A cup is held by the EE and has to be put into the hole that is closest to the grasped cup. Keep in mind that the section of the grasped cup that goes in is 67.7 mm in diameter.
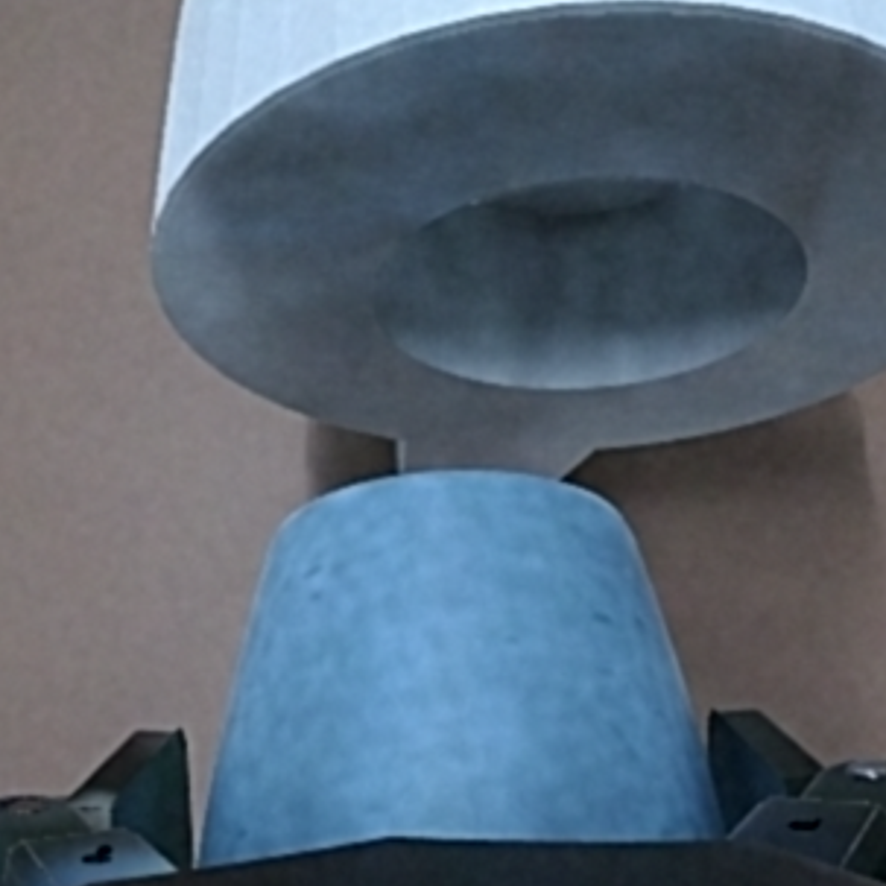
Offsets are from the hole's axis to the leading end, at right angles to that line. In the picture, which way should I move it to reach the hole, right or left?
right

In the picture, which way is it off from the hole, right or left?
left

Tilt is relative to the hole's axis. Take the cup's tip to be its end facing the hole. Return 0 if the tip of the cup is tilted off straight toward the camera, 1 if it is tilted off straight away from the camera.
1

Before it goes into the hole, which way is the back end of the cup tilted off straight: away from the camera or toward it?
The back end is tilted 7.0° toward the camera.

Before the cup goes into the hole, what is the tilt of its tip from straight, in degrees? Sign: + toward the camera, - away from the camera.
-7.0°
